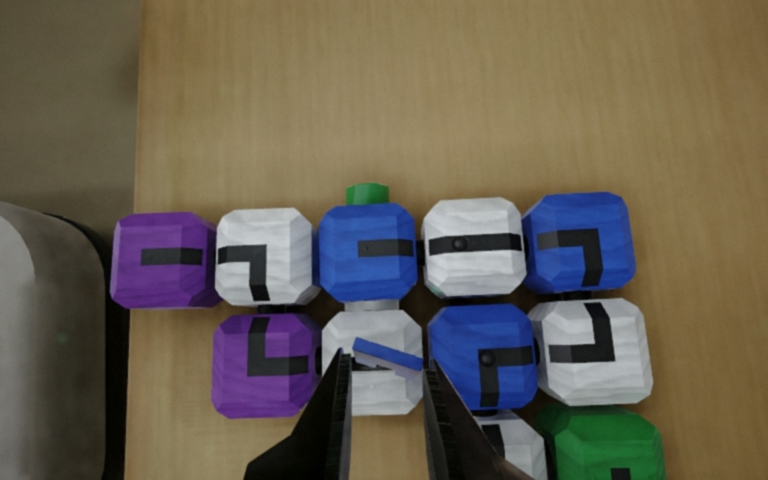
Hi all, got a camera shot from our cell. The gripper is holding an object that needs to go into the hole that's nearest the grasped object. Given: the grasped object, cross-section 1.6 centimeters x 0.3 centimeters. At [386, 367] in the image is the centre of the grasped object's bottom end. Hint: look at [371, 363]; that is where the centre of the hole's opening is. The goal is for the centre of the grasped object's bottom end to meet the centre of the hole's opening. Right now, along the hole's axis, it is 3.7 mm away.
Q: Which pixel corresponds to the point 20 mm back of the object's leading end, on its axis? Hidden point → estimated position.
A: [387, 355]
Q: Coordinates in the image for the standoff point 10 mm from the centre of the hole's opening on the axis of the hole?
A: [368, 367]
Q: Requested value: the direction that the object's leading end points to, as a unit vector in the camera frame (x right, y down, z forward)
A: [-0.01, 0.40, 0.92]
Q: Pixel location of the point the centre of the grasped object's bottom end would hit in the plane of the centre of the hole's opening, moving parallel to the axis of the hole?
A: [386, 365]
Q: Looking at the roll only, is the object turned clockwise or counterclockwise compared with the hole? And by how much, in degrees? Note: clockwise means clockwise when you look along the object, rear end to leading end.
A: Clockwise, 19.2 degrees
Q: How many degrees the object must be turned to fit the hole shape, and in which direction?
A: 19.2° counterclockwise
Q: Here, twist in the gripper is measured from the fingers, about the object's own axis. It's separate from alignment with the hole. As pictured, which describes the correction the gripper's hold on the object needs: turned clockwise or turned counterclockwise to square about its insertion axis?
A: It needs to be turned counterclockwise.
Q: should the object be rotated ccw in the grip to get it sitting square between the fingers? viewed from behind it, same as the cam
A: yes
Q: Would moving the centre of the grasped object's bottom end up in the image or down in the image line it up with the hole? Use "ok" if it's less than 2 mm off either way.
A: ok
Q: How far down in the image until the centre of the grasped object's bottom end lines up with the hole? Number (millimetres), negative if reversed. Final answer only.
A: -1
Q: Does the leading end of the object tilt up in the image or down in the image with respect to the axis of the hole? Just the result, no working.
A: Down
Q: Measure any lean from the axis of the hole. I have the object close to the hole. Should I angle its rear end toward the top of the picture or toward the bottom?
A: Bottom
